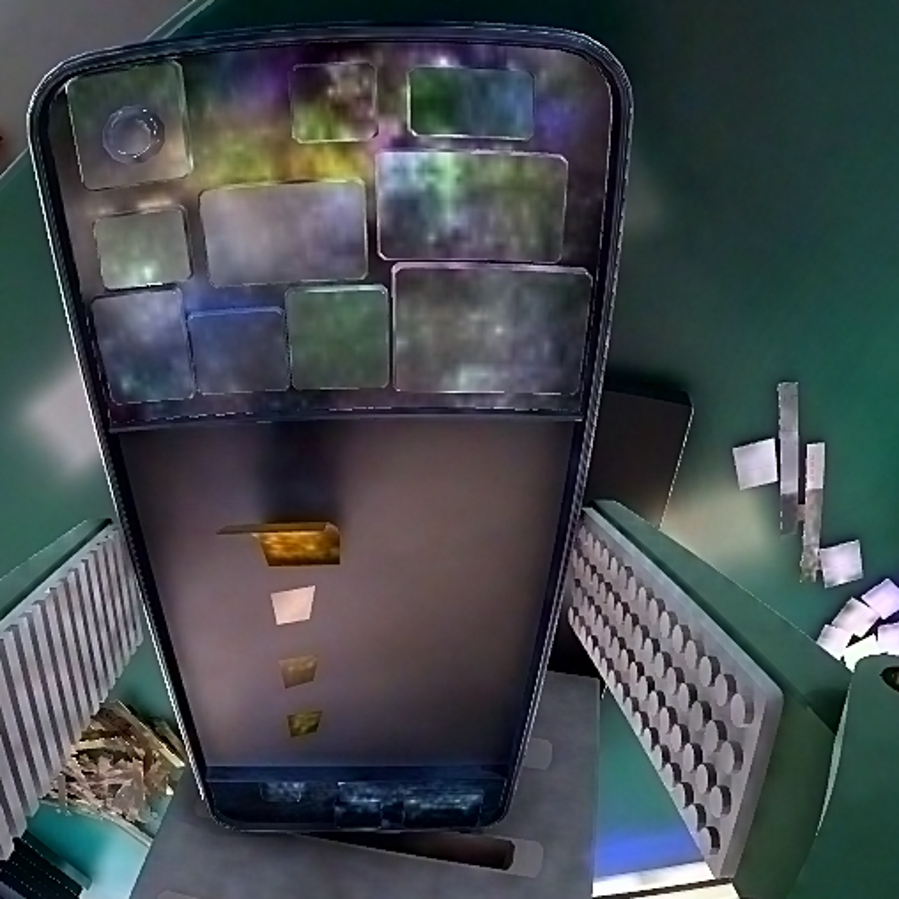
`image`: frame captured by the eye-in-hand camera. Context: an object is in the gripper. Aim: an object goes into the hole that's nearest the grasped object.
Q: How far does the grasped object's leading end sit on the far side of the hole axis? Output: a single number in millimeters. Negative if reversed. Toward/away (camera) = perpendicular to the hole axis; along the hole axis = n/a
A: 1.5
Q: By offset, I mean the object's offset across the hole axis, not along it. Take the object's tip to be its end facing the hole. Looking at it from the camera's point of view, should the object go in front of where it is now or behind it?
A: front
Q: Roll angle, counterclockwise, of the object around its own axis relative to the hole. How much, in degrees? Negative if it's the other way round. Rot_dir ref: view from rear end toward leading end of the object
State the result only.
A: 12
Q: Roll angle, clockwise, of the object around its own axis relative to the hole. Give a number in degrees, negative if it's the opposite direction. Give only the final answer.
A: -12
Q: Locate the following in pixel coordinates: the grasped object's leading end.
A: (358, 823)
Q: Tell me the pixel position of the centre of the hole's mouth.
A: (365, 831)
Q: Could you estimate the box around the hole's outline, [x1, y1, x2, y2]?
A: [218, 790, 515, 871]
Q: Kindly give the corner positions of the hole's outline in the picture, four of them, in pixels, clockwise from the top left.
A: (228, 790), (515, 841), (511, 871), (218, 817)
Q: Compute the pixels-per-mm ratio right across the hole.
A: 3.9
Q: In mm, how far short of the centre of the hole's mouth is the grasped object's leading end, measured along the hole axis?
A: 1.7 mm
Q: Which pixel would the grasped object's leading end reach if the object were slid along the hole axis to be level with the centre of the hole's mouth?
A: (358, 826)
